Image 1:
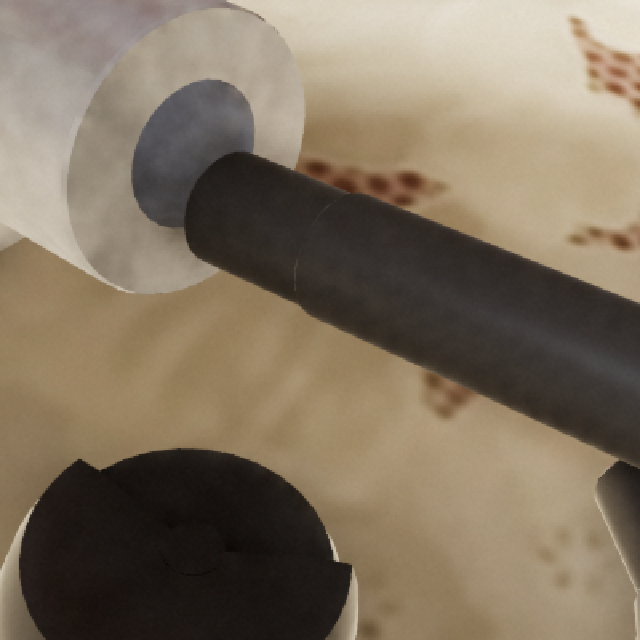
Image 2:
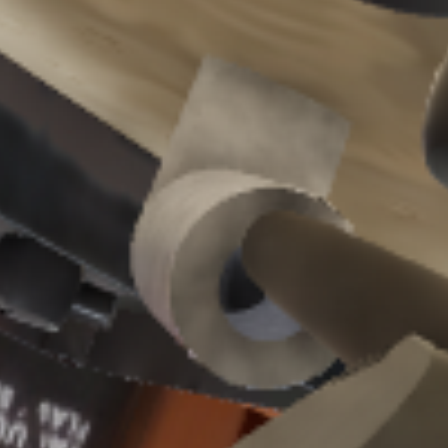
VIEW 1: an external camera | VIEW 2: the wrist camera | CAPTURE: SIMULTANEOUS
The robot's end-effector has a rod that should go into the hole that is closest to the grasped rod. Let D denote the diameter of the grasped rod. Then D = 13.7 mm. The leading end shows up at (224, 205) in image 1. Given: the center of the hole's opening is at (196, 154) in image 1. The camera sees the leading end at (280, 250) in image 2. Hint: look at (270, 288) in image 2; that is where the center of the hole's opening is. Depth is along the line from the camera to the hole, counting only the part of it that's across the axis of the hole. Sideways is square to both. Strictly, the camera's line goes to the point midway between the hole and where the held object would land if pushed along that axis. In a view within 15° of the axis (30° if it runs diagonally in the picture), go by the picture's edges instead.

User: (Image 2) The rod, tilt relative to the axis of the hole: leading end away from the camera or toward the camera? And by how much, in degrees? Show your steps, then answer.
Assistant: Leading end at (280, 250)
50 mm back along its center line: (360, 301)
If it were straight, that would be at (382, 298)
The difference has a component of 17.9 px toward the camera
At about 7.91 px/mm, that's 17.9 / 7.91 = 2.3 mm
Its tail end leans asin(2.3 / 50) = 3° that way, so its leading end points away from the camera
Answer: Away, 3°
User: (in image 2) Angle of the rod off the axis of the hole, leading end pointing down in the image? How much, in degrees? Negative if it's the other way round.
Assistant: -2
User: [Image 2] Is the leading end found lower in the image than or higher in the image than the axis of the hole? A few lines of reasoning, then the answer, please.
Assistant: Leading end at (280, 250), hole at (270, 288)
Gap along the axis ≈ 2.2 mm
Pushed straight in, it lands at (277, 248)
Its miss has a component of 38.2 px up in the image
Scale that way ≈ 6.38 px/mm
Offset = 38.2 / 6.38 = 6.0 mm
Answer: Higher
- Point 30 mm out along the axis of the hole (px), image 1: (409, 259)
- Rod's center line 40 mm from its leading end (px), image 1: (528, 336)
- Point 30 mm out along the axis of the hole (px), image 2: (322, 320)
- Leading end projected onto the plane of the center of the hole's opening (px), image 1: (211, 198)
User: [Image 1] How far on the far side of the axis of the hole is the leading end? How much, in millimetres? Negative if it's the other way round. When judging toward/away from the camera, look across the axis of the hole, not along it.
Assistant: 5.3
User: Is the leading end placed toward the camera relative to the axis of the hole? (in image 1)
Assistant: No
